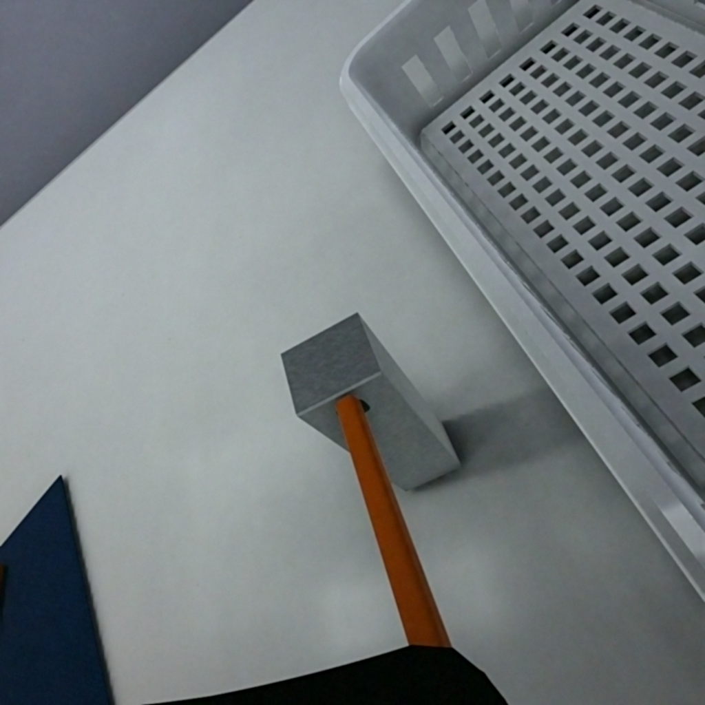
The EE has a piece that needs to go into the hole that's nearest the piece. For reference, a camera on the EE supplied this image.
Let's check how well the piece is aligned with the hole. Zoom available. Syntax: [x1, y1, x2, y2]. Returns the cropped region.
[220, 320, 510, 610]
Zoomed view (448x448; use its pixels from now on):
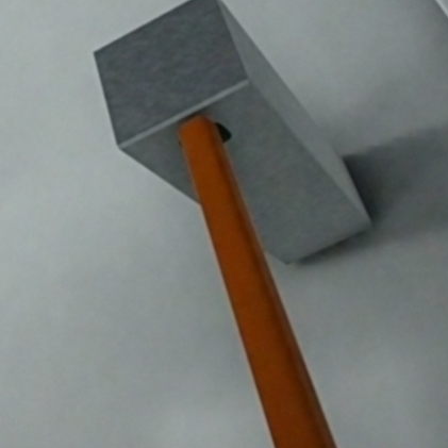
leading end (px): (196,125)
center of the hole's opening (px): (205,139)
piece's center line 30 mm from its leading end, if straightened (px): (282,383)
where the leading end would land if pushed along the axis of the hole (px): (193,116)

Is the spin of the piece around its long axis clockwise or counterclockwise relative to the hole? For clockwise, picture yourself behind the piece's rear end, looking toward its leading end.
counterclockwise

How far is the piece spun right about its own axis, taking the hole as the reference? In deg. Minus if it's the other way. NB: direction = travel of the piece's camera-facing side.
-7

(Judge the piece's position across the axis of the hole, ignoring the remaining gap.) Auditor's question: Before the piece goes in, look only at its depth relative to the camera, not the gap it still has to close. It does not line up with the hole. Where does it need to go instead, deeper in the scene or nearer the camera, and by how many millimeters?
Deeper in the scene, 6 mm

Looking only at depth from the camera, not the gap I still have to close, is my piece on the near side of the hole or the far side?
It's on the near side.

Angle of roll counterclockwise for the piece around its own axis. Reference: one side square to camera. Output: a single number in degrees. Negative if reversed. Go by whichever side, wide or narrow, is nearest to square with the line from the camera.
23

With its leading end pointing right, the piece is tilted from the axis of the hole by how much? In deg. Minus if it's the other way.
0

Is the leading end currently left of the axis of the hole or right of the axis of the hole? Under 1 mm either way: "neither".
neither
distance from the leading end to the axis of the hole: 6 mm
